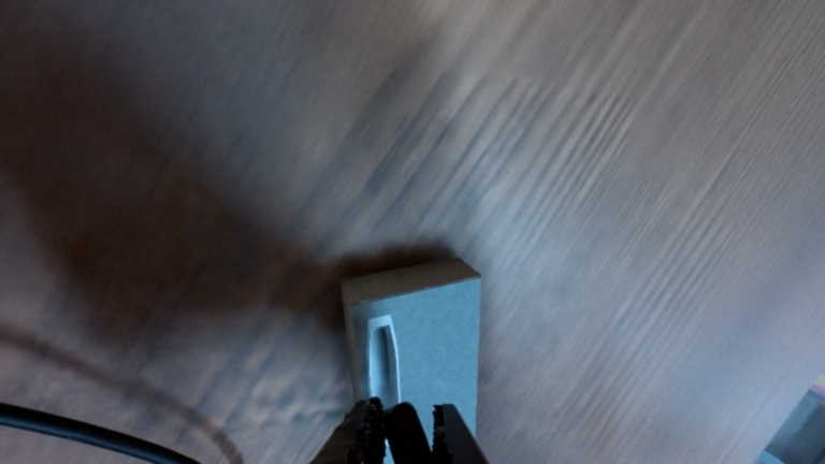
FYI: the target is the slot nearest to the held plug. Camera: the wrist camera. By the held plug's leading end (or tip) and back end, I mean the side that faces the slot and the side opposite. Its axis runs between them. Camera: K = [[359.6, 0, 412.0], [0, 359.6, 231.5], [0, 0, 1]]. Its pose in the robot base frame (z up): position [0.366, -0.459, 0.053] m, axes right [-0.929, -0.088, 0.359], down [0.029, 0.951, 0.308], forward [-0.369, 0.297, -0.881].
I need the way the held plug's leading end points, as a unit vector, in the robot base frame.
[0.08, -0.38, -0.92]
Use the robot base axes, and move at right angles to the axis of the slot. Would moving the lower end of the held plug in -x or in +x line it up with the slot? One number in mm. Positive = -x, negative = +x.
3
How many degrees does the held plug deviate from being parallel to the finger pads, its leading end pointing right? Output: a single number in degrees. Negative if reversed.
-22
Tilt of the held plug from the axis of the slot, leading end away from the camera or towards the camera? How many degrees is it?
Towards, 22°
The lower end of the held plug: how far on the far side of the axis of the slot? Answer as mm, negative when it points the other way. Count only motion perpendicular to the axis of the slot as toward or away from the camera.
-7
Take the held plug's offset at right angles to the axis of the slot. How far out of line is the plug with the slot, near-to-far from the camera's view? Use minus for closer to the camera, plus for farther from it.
-7 mm
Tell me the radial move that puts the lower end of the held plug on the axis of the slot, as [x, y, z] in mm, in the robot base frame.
[-2.9, 6.8, 0.0]
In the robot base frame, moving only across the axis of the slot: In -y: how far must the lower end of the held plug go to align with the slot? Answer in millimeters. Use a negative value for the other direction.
-7
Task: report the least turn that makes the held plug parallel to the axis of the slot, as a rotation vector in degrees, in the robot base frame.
[22, 5, 0]
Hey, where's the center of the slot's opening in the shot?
(384, 386)
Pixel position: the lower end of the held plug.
(396, 416)
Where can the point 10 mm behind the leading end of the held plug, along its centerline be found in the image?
(411, 457)
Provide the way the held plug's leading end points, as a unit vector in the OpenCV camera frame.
[-0.37, -0.64, 0.67]
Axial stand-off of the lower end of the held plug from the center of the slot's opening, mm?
19 mm
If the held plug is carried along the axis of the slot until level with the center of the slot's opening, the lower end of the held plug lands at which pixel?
(377, 369)
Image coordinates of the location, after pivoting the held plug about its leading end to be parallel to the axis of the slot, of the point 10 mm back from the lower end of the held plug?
(410, 449)
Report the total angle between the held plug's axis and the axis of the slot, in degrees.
23°
